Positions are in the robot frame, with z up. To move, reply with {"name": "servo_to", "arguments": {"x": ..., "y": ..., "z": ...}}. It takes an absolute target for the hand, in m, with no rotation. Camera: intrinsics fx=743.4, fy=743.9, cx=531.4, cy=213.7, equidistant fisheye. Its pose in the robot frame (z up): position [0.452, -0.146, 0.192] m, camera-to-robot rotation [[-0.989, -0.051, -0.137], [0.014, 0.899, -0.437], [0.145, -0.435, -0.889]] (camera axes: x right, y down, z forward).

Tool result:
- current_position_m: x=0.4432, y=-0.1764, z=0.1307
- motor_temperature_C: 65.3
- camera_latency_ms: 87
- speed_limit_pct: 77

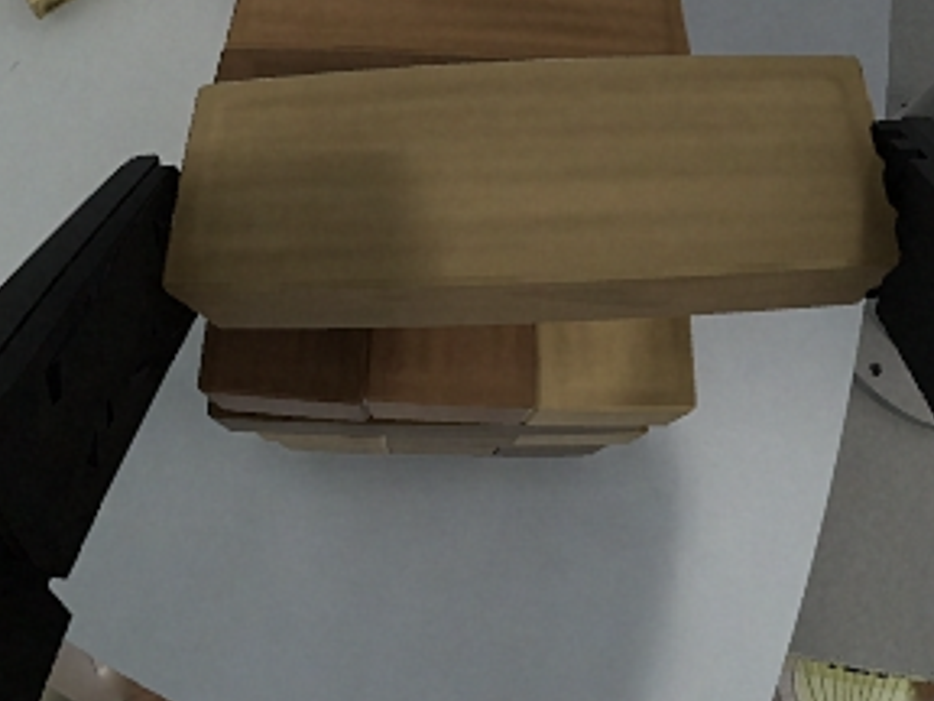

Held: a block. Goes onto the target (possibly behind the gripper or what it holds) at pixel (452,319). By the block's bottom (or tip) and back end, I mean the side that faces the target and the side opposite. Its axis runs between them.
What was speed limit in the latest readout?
77%
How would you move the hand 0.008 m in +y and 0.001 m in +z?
{"name": "servo_to", "arguments": {"x": 0.4432, "y": -0.1684, "z": 0.1317}}
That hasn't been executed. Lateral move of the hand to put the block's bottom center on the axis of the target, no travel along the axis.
{"name": "servo_to", "arguments": {"x": 0.4501, "y": -0.1736, "z": 0.1307}}
